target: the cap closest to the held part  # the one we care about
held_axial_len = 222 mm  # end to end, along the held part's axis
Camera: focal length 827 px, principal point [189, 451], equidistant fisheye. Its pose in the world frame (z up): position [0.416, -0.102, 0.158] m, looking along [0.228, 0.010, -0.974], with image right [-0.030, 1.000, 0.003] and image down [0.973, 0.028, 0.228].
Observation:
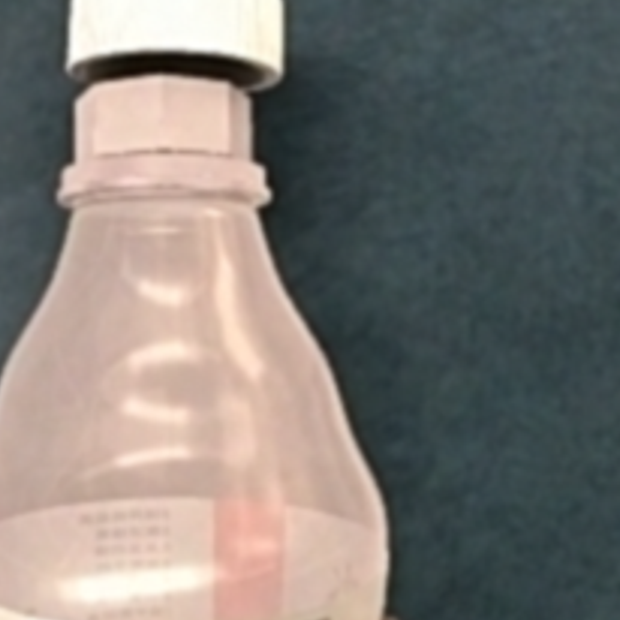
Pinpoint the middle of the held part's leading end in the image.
[162, 98]

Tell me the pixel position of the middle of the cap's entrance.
[174, 74]

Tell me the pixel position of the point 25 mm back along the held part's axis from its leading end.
[163, 259]

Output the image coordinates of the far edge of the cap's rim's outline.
[173, 92]

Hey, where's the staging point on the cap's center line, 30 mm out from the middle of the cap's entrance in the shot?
[168, 271]

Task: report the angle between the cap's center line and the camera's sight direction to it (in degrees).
77

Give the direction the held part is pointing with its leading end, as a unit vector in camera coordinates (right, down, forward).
[-0.01, -0.99, -0.17]

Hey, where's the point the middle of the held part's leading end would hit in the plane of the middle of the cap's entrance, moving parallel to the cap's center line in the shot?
[163, 77]

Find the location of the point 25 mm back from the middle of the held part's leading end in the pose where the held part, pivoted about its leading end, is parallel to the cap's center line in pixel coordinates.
[158, 259]

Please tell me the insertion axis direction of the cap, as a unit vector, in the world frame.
[-1.00, 0.00, 0.00]

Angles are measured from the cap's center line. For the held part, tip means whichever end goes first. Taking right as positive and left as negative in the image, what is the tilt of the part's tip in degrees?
-2°

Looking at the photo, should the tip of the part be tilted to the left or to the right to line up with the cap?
To the right.

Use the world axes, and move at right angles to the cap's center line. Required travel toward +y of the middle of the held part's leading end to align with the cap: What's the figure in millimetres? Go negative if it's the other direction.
2

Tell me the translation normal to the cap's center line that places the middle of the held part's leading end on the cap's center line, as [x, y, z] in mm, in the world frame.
[0.0, 1.7, 2.6]

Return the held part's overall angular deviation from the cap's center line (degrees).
4
